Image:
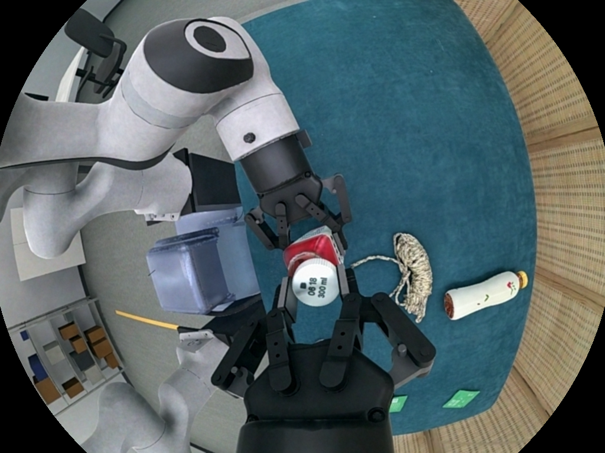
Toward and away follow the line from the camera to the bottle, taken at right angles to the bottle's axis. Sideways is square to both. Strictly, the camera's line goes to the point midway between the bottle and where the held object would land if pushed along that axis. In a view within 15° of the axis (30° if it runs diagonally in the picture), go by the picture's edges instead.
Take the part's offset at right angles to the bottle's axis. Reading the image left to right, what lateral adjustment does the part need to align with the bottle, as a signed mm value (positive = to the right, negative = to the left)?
-11.4 mm
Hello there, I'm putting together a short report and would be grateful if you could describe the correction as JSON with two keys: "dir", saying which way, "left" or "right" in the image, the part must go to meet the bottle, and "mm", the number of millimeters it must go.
{"dir": "left", "mm": 11.4}
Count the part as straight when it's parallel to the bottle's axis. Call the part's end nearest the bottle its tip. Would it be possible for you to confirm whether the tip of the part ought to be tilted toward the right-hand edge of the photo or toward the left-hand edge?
It ought to be tilted toward the right-hand edge.
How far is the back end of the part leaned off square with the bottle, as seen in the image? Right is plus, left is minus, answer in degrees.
7°
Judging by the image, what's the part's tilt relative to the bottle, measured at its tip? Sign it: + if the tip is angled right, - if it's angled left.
-7°
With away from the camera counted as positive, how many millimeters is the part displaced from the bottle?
-10.6 mm
